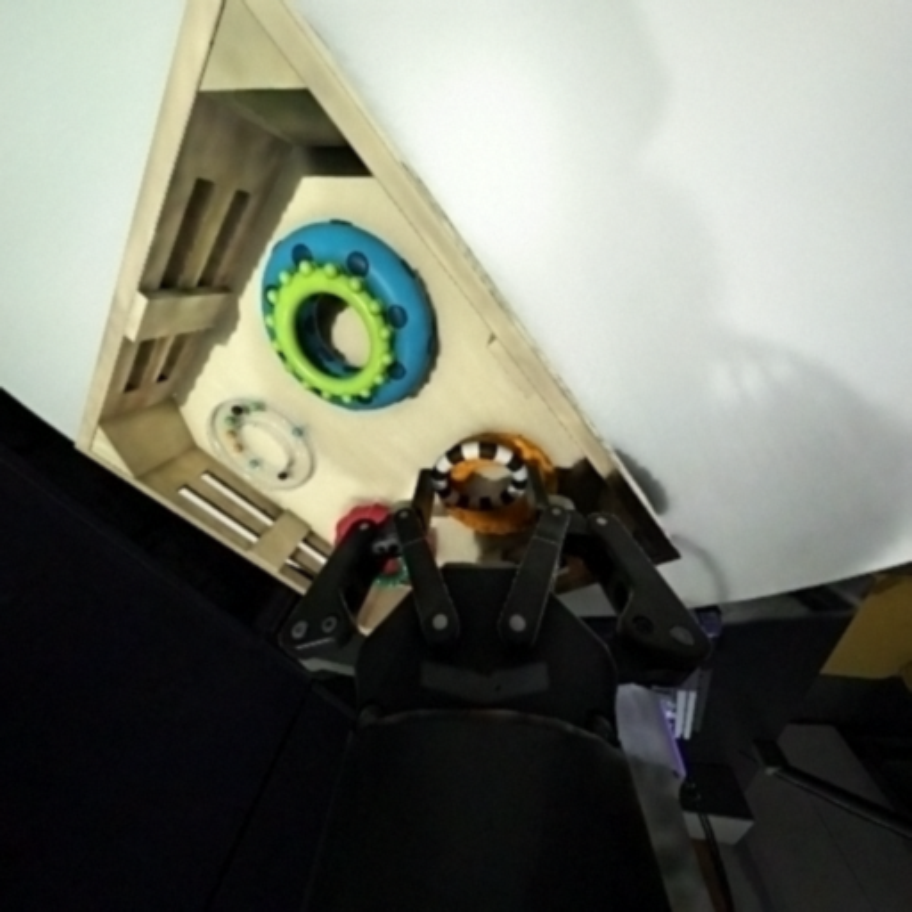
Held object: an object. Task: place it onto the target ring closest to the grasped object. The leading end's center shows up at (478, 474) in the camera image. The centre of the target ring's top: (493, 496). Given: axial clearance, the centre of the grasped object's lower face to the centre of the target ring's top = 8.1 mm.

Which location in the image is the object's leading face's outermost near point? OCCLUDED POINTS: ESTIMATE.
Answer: (482, 440)
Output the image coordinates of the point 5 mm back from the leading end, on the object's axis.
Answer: (479, 479)
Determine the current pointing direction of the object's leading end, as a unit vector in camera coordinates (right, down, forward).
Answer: [0.04, -0.70, 0.72]
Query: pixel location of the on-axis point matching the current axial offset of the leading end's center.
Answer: (493, 504)
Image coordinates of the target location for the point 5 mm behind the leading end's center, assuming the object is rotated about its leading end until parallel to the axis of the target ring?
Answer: (478, 478)
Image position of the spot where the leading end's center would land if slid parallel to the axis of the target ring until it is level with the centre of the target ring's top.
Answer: (480, 466)
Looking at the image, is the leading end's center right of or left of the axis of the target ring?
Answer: left
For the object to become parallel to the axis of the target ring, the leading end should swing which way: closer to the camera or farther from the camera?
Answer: farther
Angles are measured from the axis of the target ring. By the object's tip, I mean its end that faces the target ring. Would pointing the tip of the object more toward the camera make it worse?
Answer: Yes
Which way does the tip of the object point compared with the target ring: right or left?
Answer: Left
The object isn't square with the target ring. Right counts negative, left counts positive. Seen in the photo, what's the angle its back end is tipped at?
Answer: -7°
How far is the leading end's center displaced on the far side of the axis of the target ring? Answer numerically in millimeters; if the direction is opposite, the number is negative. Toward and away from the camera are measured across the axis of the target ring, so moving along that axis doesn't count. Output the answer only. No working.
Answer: -24.6
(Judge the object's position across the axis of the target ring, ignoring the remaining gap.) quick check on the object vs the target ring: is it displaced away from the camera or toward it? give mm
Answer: toward the camera, 24.6 mm
